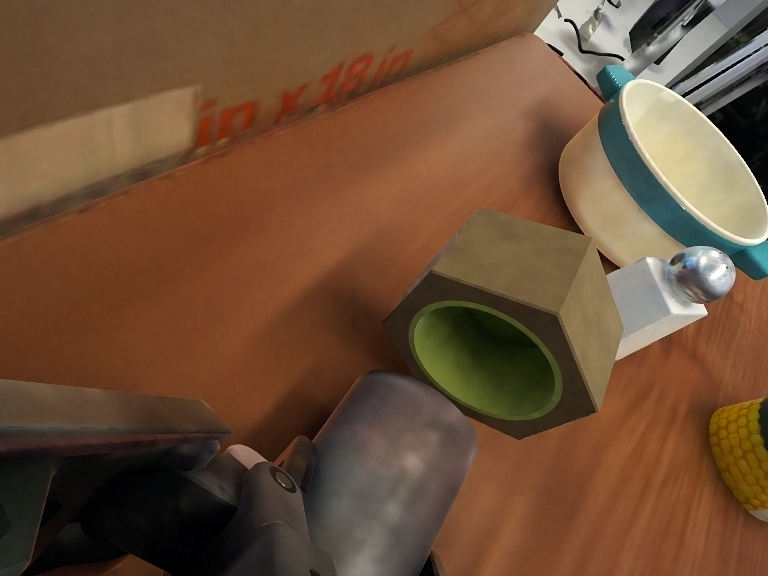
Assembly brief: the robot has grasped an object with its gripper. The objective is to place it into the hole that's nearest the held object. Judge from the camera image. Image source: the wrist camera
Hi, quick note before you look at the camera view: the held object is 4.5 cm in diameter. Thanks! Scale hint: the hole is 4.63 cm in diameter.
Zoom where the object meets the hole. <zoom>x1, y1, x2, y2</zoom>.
<zoom>260, 146, 690, 576</zoom>
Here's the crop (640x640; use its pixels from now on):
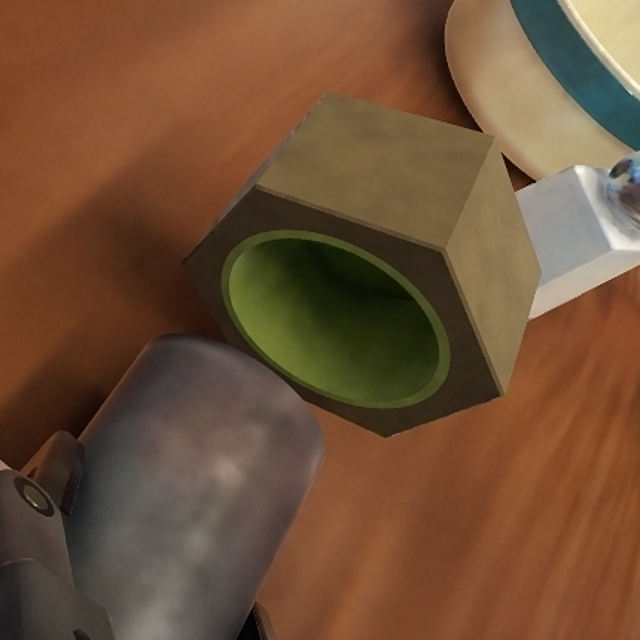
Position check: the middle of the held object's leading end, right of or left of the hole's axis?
Left
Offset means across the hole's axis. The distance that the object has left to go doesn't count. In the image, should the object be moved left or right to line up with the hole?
Right
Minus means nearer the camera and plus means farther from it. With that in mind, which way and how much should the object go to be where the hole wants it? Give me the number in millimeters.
-19.2 mm
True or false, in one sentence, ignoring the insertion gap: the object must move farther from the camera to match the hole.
False, it must not move farther from the camera.
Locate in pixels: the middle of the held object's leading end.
x=228, y=407
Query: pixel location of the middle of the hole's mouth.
x=326, y=324
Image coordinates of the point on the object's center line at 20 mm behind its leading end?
x=181, y=484
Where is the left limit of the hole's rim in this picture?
x=232, y=268
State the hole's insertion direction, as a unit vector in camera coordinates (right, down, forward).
[0.51, -0.59, 0.62]
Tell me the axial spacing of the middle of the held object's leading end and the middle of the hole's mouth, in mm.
18.4 mm
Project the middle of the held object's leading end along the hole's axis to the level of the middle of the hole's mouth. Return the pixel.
x=265, y=347
